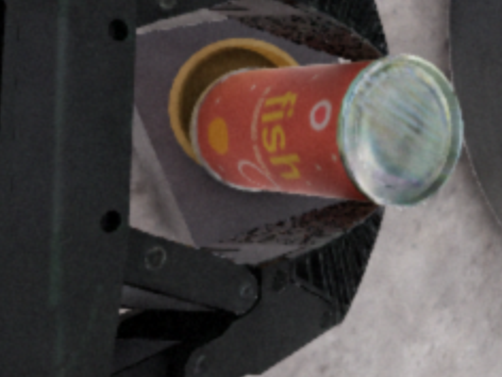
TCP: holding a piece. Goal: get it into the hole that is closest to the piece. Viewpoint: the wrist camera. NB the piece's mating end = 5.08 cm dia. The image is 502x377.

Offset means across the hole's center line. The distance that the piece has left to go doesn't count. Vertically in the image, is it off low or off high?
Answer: Low
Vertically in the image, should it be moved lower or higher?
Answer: Higher
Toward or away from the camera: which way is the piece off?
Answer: Away from the camera
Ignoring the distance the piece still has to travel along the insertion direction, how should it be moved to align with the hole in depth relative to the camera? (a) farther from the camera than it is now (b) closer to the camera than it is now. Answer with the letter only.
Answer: b
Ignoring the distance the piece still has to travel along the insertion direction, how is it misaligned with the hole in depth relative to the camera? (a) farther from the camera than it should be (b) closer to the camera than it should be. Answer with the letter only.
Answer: a
